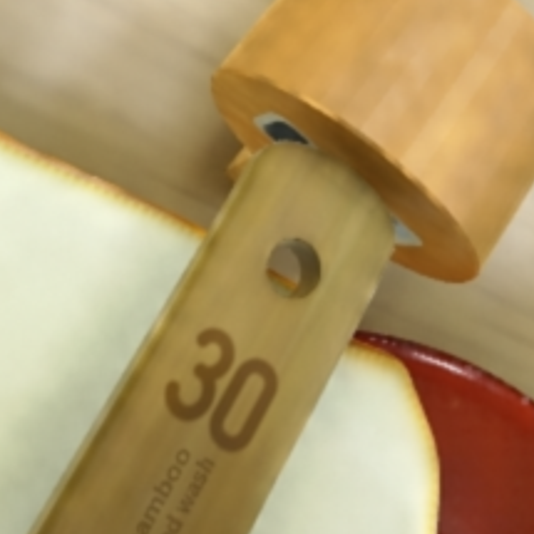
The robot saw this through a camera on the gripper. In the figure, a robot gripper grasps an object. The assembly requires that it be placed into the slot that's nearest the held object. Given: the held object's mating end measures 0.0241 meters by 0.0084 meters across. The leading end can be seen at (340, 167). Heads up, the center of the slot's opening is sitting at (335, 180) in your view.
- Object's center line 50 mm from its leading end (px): (146, 503)
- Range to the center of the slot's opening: 16.0 cm
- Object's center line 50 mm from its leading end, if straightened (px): (115, 477)
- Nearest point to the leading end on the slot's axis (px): (327, 191)

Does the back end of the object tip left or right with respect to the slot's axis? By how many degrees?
Right, 6°

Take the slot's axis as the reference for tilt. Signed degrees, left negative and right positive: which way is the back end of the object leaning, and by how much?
+6°

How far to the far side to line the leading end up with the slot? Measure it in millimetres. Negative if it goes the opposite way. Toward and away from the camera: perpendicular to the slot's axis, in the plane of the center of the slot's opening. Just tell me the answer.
+16.1

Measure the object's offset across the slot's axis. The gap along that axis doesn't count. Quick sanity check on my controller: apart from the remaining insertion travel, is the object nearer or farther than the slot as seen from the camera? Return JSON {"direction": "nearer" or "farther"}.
{"direction": "nearer"}

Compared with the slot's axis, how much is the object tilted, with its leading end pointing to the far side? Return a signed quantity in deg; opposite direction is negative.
+3
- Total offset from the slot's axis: 16.1 mm
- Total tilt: 7°
